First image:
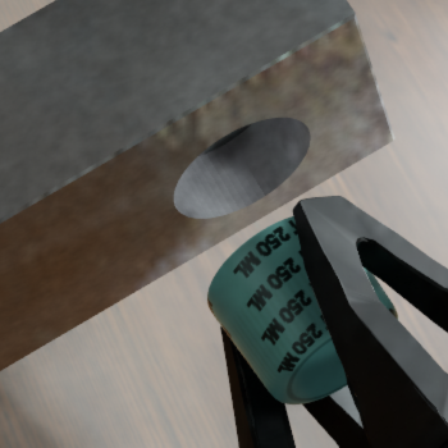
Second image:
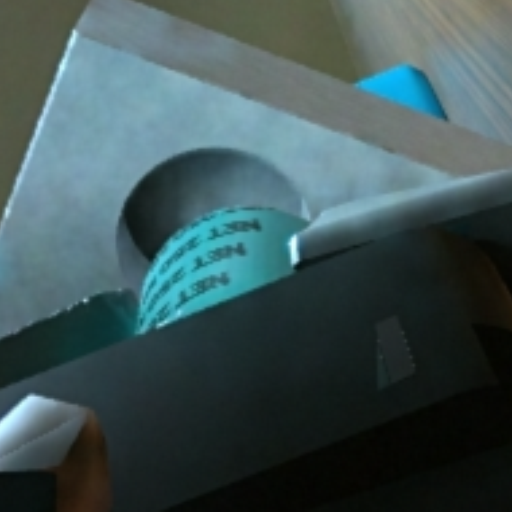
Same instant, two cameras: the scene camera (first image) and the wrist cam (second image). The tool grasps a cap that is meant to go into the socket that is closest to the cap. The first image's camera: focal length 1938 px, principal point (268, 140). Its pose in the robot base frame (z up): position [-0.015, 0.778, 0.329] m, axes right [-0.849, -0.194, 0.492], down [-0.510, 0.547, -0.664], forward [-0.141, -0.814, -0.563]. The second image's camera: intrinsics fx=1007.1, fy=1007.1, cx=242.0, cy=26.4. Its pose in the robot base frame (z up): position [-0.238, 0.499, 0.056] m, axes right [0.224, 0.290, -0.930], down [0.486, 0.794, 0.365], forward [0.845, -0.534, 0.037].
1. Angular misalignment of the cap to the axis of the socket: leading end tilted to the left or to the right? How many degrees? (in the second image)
right, 4 degrees
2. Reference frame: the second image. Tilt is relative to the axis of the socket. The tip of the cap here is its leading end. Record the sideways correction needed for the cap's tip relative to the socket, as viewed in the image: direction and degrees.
Left, 4°
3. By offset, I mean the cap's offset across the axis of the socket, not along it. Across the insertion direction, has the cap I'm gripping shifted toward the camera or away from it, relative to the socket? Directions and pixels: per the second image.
It has shifted away from the camera.
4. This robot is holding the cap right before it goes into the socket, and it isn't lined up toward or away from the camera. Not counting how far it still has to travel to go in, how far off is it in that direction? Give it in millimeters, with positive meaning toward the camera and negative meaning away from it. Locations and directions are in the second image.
-1.0 mm
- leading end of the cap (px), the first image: (270, 261)
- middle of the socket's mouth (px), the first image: (242, 169)
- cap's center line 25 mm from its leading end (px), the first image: (331, 349)
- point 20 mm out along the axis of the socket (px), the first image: (285, 238)
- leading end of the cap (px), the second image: (252, 304)
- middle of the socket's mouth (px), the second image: (214, 240)
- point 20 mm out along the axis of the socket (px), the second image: (216, 295)
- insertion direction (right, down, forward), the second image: [-0.05, -0.21, 0.98]
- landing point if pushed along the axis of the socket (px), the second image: (245, 243)
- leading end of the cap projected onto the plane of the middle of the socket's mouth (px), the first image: (223, 183)
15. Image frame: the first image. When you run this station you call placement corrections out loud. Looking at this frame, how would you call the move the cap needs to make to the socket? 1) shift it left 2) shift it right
2
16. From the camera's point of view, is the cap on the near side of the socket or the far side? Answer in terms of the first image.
The far side.
